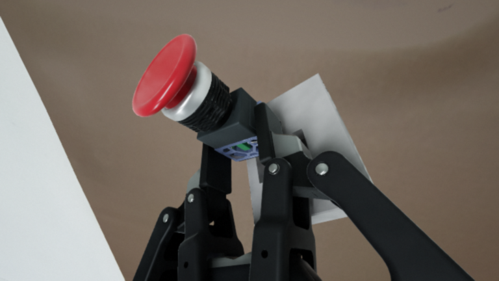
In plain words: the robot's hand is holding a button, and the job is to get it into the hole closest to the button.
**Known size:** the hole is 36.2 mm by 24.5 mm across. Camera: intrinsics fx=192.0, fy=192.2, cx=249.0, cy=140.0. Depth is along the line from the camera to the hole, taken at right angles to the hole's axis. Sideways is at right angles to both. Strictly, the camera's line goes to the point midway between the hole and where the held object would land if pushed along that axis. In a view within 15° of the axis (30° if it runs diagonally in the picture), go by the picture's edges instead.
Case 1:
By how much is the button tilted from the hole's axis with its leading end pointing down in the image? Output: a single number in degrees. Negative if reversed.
0

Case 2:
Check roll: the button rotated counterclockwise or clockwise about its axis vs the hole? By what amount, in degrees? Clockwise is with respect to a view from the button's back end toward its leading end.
clockwise, 10°

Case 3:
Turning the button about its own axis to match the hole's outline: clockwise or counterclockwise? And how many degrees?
counterclockwise, 10°

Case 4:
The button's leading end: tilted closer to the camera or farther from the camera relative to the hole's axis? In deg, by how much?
0°

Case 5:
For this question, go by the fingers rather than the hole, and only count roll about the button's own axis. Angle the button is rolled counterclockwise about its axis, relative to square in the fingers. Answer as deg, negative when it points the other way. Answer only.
-9

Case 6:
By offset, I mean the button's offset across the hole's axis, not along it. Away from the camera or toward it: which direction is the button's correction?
Toward the camera.

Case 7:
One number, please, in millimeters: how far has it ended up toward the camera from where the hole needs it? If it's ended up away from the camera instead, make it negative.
-19.9 mm

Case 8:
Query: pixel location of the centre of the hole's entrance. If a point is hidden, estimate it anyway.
(280, 156)

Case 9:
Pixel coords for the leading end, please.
(259, 142)

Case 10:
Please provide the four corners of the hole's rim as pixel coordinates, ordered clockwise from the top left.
(254, 150), (301, 128), (313, 163), (259, 183)

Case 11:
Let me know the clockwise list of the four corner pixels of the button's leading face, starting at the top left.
(240, 135), (281, 121), (283, 151), (239, 162)

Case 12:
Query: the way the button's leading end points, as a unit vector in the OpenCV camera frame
[0.59, 0.39, 0.71]

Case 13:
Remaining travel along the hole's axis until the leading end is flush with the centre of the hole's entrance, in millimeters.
1.4 mm

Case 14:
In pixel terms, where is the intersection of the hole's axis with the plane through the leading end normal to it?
(279, 155)

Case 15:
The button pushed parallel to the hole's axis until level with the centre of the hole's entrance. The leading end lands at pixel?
(260, 143)
